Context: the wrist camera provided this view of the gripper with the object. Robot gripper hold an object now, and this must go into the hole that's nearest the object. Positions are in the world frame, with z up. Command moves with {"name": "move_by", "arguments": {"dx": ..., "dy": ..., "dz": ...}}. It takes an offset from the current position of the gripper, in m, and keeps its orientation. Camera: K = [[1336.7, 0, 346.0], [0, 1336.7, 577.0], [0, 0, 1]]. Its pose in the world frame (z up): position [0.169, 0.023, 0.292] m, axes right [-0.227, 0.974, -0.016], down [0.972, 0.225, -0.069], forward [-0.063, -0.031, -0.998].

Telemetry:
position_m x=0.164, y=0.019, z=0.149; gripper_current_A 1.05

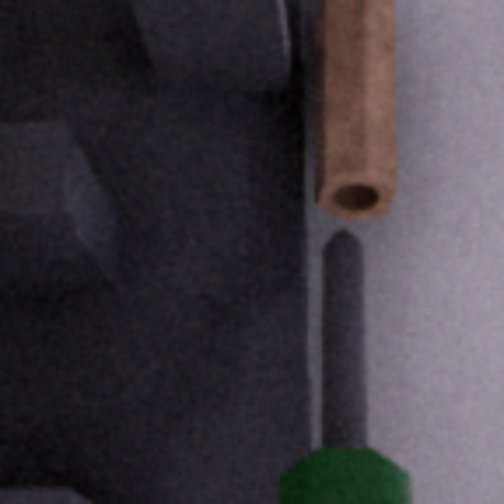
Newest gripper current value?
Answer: 1.05 A
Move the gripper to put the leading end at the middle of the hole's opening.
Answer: {"name": "move_by", "arguments": {"dx": -0.006, "dy": 0.001, "dz": 0.001}}
